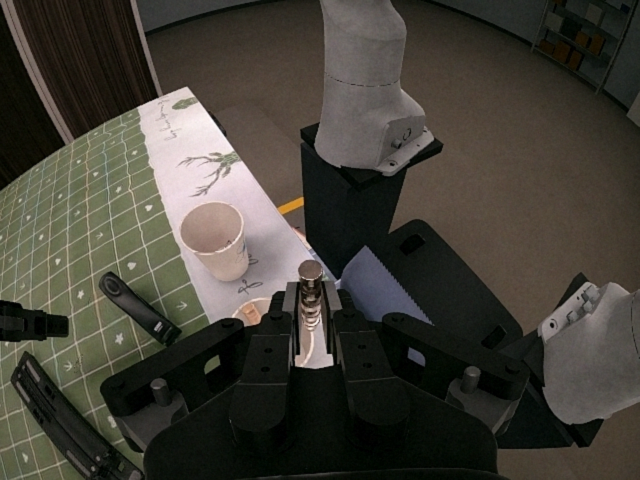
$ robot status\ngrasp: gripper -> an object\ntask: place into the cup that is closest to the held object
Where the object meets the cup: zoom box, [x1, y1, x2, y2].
[140, 170, 450, 480]
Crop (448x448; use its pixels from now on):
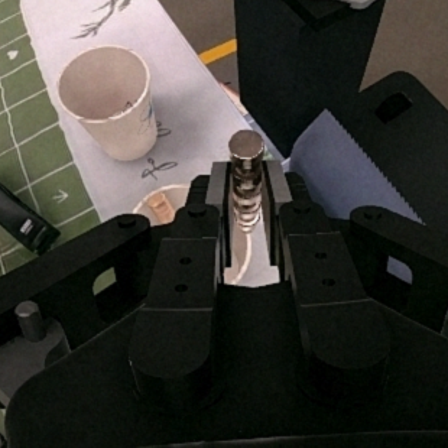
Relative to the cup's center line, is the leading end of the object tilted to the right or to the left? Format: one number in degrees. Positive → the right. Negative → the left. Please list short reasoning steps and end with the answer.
Leading end at (247, 226)
50 mm back along its center line: (246, 182)
If it were straight, that would be at (244, 184)
The difference has a component of 3.2 px to the right
At about 2.63 px/mm, that's 3.2 / 2.63 = 1.2 mm
Its tail end leans asin(1.2 / 50) = 1° that way, so its leading end points to the left
Answer: -1
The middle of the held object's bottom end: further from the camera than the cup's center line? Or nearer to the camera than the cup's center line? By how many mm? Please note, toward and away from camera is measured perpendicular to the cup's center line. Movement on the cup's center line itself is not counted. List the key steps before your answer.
Leading end at (247, 226), cup at (185, 241)
Gap along the axis ≈ 48.2 mm
Pushed straight in, it lands at (249, 251)
Its miss has a component of 29.2 px nearer to the camera
Scale that way ≈ 1.62 px/mm
Offset = 29.2 / 1.62 = 18.0 mm
Answer: Nearer, 18.0 mm
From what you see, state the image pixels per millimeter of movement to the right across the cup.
1.7
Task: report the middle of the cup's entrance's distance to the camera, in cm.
26.3 cm
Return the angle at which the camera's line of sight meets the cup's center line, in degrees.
19°
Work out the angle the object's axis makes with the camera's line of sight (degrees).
19°
